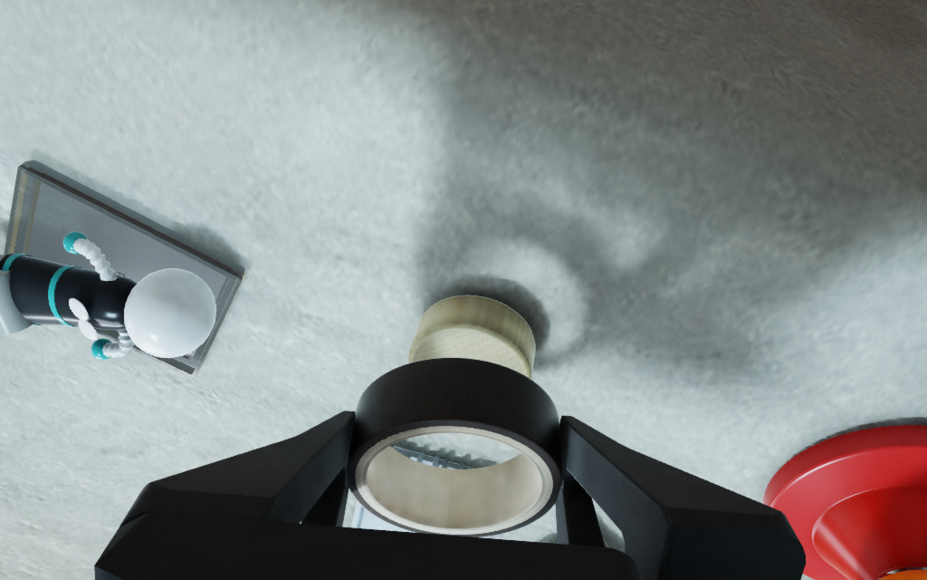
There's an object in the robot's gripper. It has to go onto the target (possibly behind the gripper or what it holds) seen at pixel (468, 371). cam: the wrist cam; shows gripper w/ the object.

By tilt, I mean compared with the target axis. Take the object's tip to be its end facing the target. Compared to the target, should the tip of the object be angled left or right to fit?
Right.

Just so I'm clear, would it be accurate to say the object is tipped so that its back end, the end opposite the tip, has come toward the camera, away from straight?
No

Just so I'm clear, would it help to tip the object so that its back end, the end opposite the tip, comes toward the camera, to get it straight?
Yes

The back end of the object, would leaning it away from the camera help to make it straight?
No
